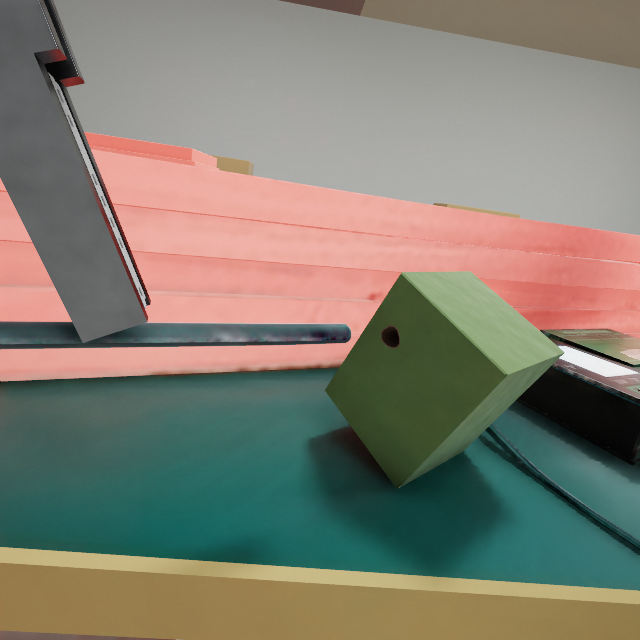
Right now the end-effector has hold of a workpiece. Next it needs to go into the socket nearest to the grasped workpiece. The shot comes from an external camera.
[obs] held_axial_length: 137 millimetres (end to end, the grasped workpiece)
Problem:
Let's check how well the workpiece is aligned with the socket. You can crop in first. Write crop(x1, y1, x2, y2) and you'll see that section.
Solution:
crop(270, 170, 530, 430)
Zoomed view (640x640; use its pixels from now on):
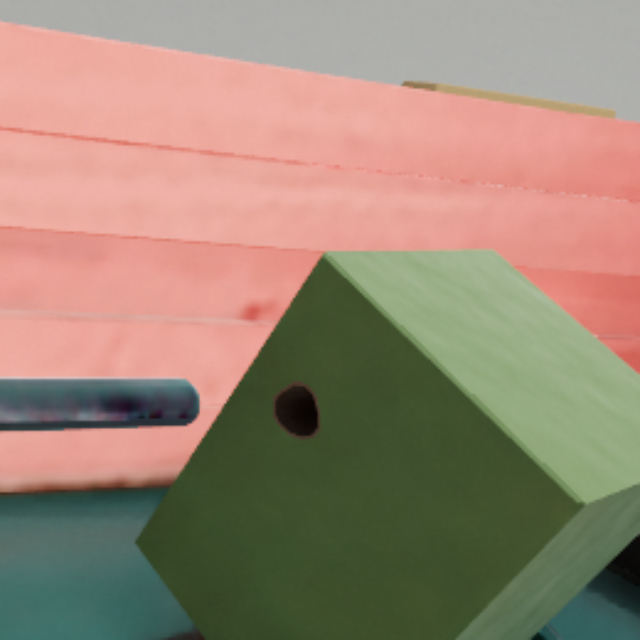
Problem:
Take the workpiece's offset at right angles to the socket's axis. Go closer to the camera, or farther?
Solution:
Farther.
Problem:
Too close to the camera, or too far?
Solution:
Too close.
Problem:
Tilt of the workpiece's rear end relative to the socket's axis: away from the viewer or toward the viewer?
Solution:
Away
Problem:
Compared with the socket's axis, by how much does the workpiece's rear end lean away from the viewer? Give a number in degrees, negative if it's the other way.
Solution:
9.8
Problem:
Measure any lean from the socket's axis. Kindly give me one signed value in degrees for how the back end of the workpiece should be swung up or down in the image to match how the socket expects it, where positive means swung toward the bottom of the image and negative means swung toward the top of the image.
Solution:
+7.0°
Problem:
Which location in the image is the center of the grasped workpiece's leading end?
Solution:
(191, 402)
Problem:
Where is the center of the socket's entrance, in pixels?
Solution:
(296, 413)
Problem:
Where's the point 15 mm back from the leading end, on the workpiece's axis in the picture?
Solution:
(76, 403)
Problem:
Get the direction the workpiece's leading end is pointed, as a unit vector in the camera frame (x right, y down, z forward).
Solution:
[0.84, 0.01, 0.54]
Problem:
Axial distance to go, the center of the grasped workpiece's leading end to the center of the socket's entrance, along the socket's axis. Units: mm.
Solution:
28 mm
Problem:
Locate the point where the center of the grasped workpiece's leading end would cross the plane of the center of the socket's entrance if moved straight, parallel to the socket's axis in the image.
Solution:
(337, 380)
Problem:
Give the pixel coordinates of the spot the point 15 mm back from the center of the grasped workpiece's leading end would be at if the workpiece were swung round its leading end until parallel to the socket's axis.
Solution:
(92, 417)
